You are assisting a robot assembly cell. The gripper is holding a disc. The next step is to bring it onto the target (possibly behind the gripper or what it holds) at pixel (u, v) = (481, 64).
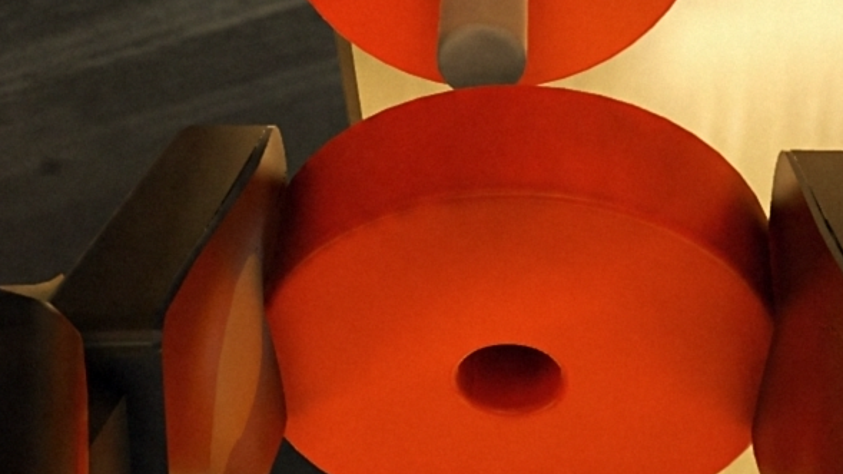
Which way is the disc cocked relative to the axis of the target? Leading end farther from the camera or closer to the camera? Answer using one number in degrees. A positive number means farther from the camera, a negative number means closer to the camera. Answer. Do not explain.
-6

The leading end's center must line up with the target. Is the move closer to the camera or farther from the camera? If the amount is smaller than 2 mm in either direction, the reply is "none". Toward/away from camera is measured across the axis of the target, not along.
Closer

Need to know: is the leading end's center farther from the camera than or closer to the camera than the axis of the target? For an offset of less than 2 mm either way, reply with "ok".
Farther

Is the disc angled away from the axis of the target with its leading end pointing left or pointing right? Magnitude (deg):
Right, 1°
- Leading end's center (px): (519, 272)
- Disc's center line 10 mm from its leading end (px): (516, 379)
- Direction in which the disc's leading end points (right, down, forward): [0.04, -0.76, 0.65]
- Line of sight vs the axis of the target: 35°
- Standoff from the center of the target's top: 13 mm
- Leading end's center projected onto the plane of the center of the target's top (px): (520, 156)
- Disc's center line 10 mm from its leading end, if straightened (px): (518, 370)
